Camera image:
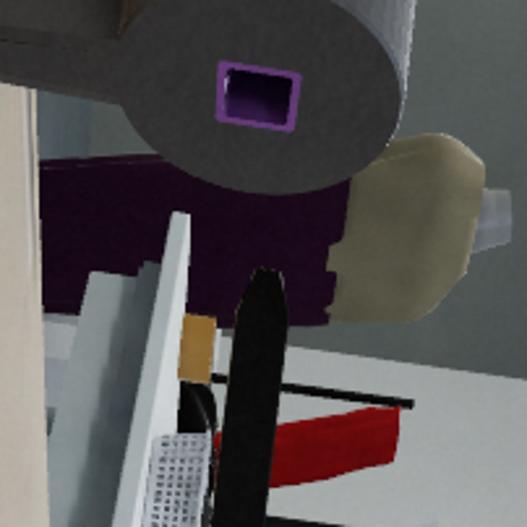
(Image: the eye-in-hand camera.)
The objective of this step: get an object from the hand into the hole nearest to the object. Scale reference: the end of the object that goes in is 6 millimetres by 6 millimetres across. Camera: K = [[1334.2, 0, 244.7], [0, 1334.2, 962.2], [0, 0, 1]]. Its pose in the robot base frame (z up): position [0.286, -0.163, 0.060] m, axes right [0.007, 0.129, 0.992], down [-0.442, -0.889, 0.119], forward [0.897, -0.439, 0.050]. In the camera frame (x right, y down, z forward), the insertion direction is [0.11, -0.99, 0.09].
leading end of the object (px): (268, 274)
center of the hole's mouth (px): (257, 97)
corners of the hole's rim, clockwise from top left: (226, 67), (293, 78), (286, 125), (223, 116)
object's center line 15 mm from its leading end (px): (252, 405)
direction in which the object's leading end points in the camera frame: [0.12, -0.99, 0.02]

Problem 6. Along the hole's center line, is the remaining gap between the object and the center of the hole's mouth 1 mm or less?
no
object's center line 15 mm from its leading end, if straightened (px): (253, 400)
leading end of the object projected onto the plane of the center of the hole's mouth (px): (289, 91)

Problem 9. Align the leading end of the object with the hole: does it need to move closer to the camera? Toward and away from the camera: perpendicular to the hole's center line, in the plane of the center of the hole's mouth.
no

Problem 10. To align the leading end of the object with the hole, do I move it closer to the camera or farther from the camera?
farther

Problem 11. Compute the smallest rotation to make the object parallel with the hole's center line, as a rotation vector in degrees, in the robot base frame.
[0, 0, -4]

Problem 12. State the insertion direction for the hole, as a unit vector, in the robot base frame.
[0.52, 0.85, 0.00]

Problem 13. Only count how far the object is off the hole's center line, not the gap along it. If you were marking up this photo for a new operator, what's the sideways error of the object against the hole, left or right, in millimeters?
Right, 3.6 mm

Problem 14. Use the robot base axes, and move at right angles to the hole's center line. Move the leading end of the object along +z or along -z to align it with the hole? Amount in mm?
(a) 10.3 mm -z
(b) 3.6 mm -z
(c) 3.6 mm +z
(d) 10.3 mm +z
b

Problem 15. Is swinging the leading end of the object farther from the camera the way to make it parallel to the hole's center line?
yes

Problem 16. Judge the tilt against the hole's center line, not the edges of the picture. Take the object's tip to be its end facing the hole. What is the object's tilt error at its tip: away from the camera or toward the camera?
The tip is off by 4° toward the camera.
